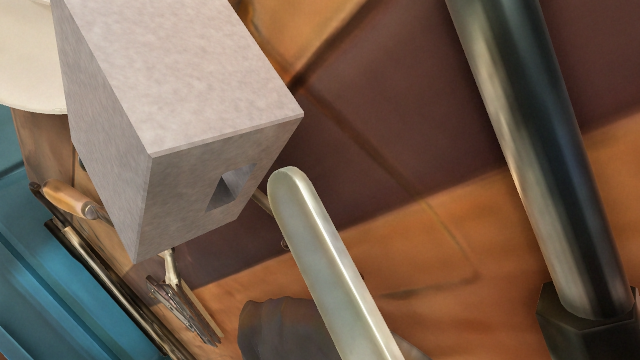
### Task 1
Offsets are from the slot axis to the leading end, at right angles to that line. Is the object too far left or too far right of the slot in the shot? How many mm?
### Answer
Right, 11 mm
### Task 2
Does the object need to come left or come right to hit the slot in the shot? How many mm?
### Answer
Left, 11 mm
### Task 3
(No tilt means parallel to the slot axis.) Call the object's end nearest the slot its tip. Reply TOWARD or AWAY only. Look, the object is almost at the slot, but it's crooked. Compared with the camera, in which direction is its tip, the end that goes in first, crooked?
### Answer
TOWARD
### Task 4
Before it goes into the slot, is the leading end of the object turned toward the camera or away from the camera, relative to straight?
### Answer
toward
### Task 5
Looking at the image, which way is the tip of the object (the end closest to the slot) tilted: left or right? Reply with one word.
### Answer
right
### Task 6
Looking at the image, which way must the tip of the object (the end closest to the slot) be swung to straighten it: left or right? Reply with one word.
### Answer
left
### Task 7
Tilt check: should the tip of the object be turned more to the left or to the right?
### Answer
left
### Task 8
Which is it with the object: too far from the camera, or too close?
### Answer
Too close to the camera, 14 mm.
